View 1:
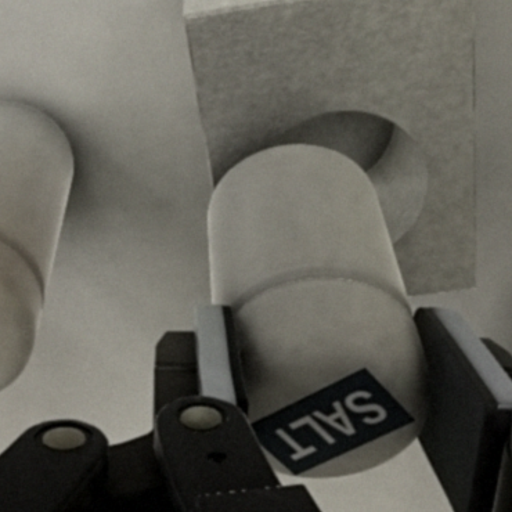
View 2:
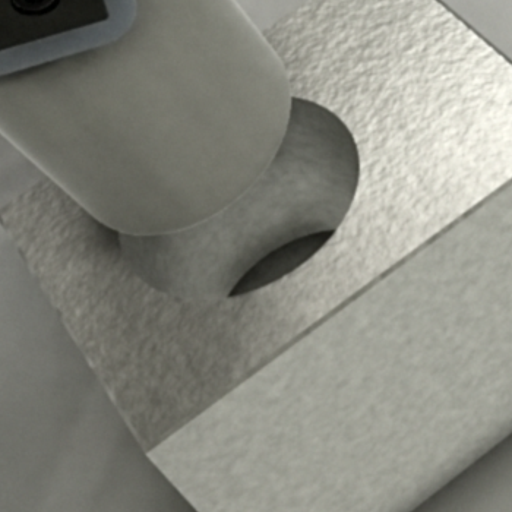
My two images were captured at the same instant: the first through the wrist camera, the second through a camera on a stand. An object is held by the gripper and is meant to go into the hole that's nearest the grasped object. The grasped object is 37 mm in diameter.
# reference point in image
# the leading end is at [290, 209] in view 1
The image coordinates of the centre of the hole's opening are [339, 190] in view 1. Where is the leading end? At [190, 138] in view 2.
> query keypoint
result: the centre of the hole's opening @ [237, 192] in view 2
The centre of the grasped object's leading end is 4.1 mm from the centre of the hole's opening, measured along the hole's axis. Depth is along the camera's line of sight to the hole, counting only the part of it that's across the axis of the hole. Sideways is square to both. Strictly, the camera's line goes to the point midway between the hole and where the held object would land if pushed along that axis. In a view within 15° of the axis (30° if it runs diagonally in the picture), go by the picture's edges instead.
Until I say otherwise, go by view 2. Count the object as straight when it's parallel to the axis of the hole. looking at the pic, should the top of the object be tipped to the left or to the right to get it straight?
right

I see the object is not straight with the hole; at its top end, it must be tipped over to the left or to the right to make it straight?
It must be tipped to the right.

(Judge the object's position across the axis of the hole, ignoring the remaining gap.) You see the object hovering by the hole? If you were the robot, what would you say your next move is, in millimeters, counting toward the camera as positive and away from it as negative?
+11.2 mm

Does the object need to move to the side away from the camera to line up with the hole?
No

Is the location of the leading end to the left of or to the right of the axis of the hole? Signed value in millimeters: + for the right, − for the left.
-1.8

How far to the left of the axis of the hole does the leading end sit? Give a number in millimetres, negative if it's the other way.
1.8
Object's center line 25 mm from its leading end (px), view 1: [303, 284]
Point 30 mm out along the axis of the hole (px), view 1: [362, 262]
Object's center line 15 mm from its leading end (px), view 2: [136, 81]
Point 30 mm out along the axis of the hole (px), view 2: [154, 58]
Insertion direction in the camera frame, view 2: [0.24, 0.61, 0.75]
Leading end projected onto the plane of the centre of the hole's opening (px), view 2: [200, 155]
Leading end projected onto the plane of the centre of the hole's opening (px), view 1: [289, 200]
